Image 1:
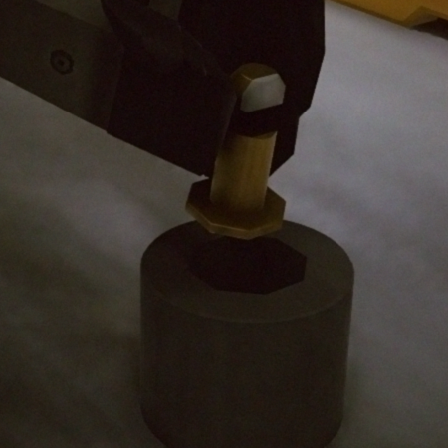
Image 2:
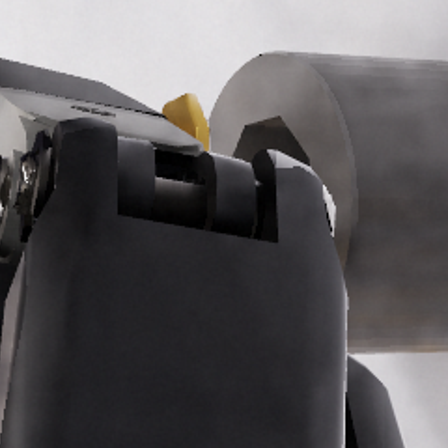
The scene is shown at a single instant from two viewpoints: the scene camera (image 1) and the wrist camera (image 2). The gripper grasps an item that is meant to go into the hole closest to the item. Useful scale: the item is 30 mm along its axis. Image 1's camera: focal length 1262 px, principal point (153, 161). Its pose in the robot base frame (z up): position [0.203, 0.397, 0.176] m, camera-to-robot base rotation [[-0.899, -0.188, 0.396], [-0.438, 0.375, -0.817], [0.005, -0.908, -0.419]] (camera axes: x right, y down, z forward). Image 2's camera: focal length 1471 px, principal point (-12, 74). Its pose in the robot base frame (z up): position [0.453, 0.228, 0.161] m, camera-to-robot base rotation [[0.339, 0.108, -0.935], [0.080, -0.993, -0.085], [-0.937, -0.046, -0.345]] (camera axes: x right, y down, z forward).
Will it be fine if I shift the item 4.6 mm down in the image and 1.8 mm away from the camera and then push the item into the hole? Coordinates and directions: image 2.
Not yet. Tilt the item's back end 5 degrees down in the image and 8 degrees toward the camera, pivoting on its leading end. Then make that move, and guide it straight in.
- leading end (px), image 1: (235, 211)
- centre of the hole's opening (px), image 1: (247, 262)
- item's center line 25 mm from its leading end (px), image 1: (254, 94)
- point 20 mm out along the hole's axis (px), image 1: (251, 169)
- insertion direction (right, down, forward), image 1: [0.00, 0.91, 0.42]
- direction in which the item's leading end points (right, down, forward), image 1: [-0.11, 0.85, 0.52]
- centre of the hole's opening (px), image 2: (266, 201)
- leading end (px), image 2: (185, 165)
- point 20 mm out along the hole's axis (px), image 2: (133, 199)
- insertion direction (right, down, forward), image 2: [0.94, 0.05, 0.34]
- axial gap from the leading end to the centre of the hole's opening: 13.3 mm
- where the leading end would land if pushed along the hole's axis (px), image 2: (273, 168)
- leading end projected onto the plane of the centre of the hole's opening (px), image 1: (232, 273)
